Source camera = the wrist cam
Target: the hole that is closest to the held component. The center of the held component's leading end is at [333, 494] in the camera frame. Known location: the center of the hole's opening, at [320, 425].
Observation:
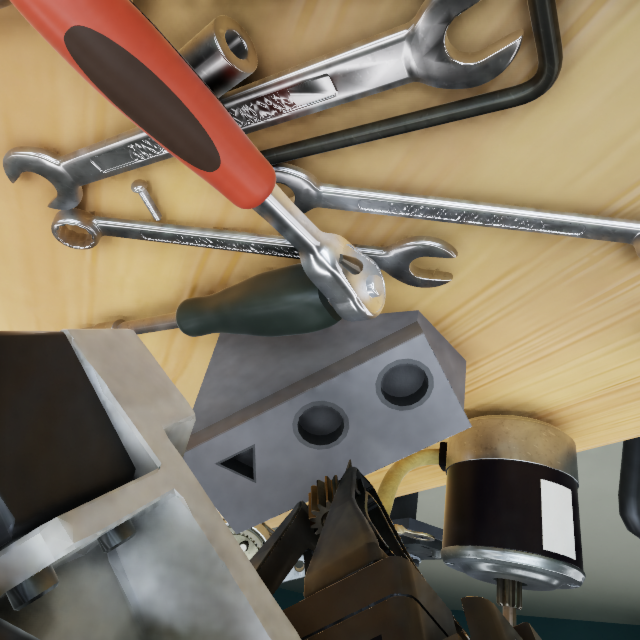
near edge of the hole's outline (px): [319, 405]
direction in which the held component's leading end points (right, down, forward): [-0.03, -0.38, 0.93]
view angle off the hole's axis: 33.0°
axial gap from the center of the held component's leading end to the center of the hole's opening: 36 mm
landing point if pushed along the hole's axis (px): [329, 437]

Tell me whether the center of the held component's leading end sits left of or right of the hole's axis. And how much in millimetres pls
4 mm right

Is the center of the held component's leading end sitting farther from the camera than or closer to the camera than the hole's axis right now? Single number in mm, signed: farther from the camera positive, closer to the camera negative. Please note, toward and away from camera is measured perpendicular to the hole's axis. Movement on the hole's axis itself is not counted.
6

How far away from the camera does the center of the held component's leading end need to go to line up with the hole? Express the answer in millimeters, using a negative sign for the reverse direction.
-6

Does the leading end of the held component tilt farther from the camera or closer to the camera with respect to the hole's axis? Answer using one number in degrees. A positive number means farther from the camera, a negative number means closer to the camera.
-1.2
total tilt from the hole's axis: 1.3°
